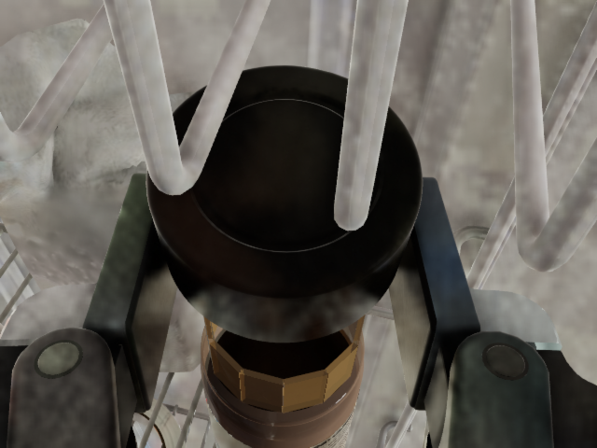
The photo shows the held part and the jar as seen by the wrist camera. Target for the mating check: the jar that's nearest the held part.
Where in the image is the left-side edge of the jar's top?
(202, 304)

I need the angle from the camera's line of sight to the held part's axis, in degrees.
30°

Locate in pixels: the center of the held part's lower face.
(284, 227)

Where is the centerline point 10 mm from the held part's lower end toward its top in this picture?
(285, 197)

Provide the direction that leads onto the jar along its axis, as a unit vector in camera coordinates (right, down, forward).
[-0.04, 0.62, 0.78]

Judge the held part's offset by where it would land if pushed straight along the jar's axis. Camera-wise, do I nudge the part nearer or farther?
farther

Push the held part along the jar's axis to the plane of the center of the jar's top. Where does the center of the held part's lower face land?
(281, 324)

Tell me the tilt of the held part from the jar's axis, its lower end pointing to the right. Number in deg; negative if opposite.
0

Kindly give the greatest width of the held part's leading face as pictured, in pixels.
239 px

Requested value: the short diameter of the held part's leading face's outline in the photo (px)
210 px

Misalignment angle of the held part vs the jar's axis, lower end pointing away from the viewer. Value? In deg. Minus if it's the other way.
8

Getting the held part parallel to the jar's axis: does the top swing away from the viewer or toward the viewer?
away

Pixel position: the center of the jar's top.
(284, 307)

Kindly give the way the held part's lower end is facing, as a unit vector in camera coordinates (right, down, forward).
[-0.04, 0.51, 0.86]
